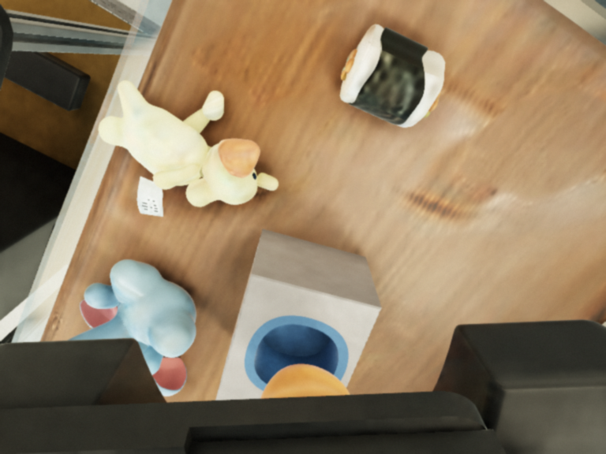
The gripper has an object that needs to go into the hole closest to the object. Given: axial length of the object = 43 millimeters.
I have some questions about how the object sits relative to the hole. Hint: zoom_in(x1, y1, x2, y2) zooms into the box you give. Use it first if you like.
zoom_in(200, 254, 400, 454)
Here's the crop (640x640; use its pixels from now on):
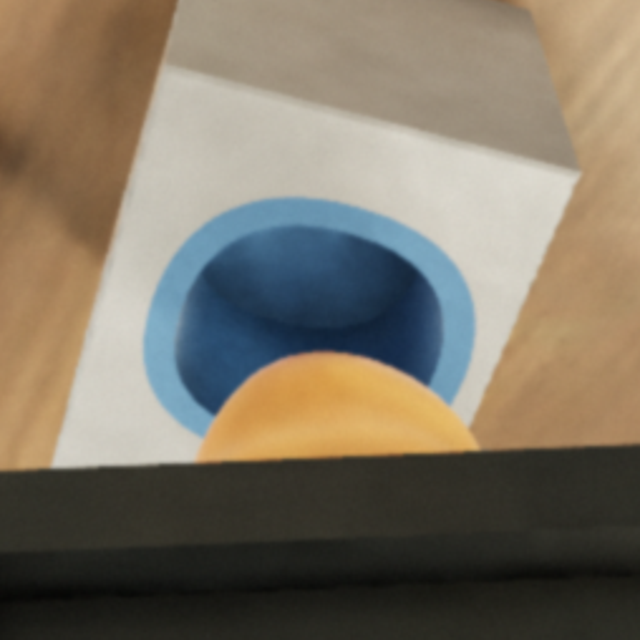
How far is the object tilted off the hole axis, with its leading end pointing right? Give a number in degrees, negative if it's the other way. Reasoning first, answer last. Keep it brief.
Leading end at [334, 486]
10 mm back along its center line: [335, 536]
If it were straight, that would be at [334, 552]
The difference has a component of 0.0 px left
At about 8.45 px/mm, that's 0.0 / 8.45 = 0.0 mm
Its back end leans asin(0.0 / 10) = 0° that way
So: 0
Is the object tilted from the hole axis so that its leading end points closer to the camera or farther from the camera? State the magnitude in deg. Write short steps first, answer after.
If it were straight, the object would be seen about 46° from end-on
It's seen about 33° from end-on
Its back end leans 46 - 33 = 13° closer to the camera, so its leading end points farther from the camera
So: 13 deg farther
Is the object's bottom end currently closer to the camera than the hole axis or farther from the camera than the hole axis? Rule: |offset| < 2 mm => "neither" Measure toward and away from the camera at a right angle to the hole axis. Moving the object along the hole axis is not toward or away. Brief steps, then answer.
Leading end at [334, 486], hole at [308, 340]
Gap along the axis ≈ 27.0 mm
Pushed straight in, it lands at [334, 338]
Its miss has a component of 1.9 px closer to the camera
Scale that way ≈ 5.5 px/mm
Offset = 1.9 / 5.5 = 0.3 mm
So: neither
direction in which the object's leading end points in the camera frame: [0.00, -0.16, 0.99]
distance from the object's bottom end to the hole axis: 3.8 mm
